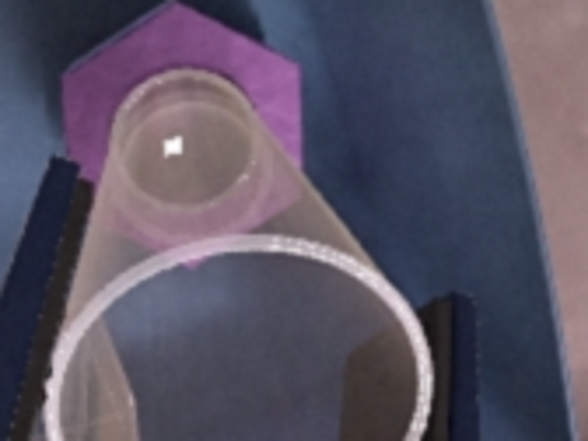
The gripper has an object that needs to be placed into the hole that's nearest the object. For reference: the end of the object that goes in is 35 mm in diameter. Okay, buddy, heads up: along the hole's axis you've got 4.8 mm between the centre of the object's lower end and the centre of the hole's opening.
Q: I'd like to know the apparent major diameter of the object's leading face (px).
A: 150 px
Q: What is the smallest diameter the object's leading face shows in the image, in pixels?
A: 142 px
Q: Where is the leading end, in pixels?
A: (185, 141)
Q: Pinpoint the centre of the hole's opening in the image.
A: (184, 138)
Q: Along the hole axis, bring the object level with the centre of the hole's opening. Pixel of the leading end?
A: (184, 137)
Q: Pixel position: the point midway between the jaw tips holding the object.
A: (238, 281)
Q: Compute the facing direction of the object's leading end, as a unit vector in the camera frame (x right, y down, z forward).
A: [-0.09, -0.37, 0.92]
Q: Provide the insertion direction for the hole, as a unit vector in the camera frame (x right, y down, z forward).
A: [-0.09, -0.25, 0.96]
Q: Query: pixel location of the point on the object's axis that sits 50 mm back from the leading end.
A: (204, 228)
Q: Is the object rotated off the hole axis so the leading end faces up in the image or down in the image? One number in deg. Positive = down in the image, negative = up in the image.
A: -7.3
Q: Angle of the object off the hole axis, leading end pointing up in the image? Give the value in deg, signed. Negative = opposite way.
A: +7.3
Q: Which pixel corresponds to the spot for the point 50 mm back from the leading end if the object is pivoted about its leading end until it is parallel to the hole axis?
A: (203, 193)
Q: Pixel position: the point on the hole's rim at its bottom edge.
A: (185, 213)
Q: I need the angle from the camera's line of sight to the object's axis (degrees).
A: 17.8°
